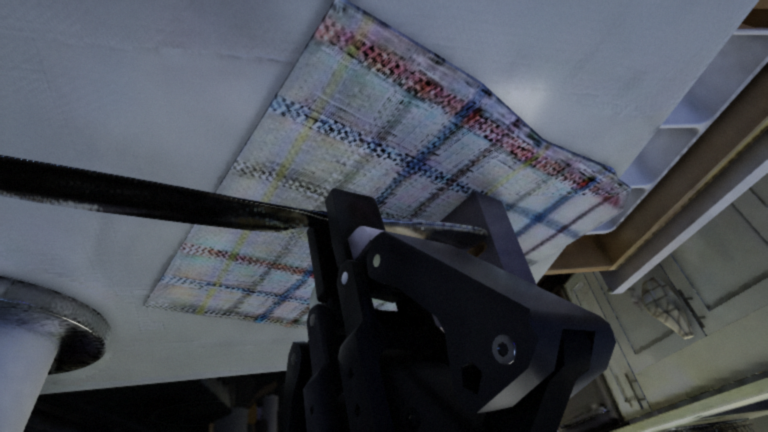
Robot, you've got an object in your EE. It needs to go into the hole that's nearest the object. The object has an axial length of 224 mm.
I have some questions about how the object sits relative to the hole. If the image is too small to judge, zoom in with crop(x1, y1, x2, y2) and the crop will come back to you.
crop(340, 120, 530, 310)
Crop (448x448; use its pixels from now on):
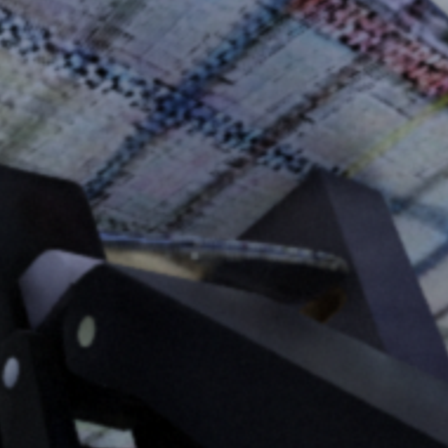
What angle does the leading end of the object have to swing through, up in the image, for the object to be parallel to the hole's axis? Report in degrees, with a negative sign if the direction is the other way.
-7
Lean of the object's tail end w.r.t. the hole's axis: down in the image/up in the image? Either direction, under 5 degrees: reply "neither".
Down
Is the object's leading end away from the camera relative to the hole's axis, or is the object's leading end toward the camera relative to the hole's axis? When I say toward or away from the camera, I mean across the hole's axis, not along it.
Toward
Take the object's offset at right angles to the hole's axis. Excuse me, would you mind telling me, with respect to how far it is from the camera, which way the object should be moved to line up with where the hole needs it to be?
Farther from the camera
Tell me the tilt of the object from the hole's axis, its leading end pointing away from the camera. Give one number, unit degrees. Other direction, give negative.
8
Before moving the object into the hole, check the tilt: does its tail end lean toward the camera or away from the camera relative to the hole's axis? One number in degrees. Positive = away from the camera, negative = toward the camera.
-8
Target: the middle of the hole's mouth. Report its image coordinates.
(310, 317)
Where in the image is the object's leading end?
(332, 284)
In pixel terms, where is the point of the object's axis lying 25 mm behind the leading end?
(265, 273)
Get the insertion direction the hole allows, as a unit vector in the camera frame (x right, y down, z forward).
[0.82, 0.27, 0.50]
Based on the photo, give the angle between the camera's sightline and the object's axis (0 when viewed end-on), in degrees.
37
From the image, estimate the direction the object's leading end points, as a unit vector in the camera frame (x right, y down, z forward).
[0.78, 0.13, 0.62]
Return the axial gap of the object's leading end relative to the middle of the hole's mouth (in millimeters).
2
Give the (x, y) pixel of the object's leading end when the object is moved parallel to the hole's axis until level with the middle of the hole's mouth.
(337, 285)
